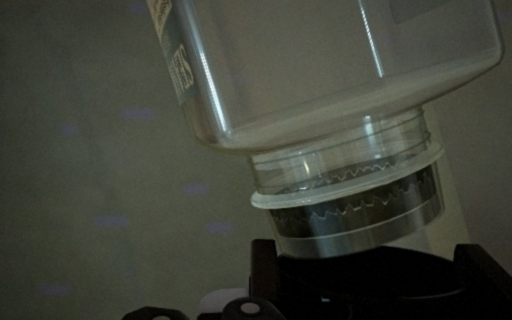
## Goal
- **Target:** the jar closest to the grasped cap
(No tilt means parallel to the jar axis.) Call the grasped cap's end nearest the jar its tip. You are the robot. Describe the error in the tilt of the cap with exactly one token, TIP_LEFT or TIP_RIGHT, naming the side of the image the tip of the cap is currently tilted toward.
TIP_RIGHT

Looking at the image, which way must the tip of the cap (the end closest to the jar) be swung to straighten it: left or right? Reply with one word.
left

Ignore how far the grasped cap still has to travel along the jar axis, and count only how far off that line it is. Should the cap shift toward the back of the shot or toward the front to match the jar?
Toward the back

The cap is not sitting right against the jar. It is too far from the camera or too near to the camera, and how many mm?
Too near to the camera, by 7 mm.

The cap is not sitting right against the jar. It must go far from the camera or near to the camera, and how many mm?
Far from the camera, by 7 mm.

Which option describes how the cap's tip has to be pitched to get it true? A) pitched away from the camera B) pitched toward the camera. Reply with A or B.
B

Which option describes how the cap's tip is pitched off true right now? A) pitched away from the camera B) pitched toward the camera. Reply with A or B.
A
